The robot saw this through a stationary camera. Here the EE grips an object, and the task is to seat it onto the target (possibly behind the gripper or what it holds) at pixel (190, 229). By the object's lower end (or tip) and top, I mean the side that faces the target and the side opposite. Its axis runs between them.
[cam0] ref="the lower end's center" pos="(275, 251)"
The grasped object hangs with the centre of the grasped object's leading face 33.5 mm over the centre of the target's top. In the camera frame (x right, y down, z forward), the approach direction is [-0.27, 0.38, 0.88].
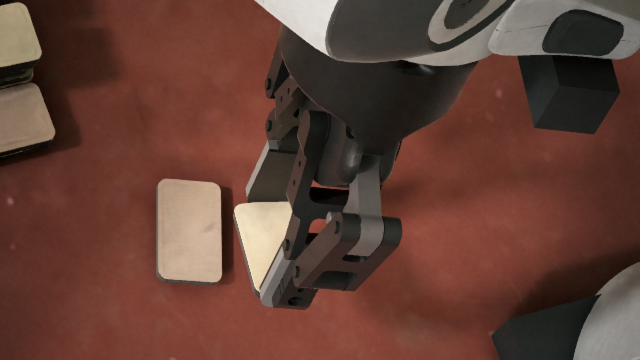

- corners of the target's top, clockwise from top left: (157, 177), (221, 182), (222, 283), (158, 278)
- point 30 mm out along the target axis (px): (205, 204)
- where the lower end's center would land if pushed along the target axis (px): (255, 278)
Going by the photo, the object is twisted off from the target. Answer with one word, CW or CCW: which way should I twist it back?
CW
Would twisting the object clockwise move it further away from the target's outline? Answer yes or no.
No
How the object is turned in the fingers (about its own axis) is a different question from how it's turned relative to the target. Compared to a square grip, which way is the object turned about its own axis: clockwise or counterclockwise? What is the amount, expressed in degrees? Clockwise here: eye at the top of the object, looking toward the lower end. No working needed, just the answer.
counterclockwise, 6°
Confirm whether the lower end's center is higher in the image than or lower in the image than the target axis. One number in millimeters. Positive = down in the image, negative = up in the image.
19.9
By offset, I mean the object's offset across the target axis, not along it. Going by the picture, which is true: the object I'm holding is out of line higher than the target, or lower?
lower
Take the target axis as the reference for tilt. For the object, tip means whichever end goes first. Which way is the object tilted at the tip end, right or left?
Right
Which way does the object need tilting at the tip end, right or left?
Left
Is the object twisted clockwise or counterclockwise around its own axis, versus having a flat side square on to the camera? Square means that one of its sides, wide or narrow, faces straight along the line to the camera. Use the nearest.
counterclockwise
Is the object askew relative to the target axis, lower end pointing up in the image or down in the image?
down
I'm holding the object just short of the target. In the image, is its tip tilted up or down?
Down
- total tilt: 17°
